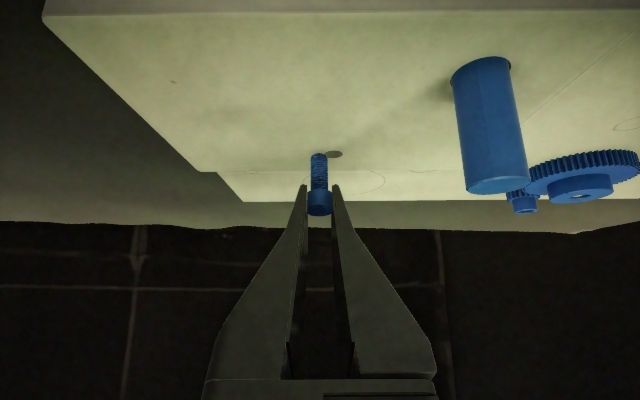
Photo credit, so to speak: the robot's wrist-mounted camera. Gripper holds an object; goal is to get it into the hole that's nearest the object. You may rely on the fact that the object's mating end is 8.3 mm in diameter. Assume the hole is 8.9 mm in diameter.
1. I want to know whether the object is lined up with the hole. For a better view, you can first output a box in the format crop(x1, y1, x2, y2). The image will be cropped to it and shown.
crop(280, 150, 380, 250)
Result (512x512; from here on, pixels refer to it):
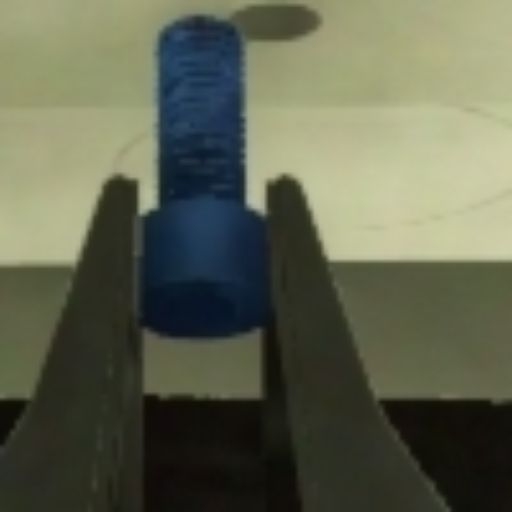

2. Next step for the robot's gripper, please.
Swing the object's back end 12 degrees to the far side, pivoting on its leading end. Shift the object 7.1 mm right and 1.2 mm to the far side. Then push it straight in.
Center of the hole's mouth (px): [273, 24]
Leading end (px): [200, 41]
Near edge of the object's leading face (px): [198, 15]
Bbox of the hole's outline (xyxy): [227, 4, 320, 42]
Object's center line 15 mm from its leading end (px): [202, 178]
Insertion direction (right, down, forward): [-0.01, -0.96, 0.27]
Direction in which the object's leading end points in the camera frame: [-0.02, -0.89, 0.46]
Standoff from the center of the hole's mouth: 2.2 mm
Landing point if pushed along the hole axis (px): [199, 20]
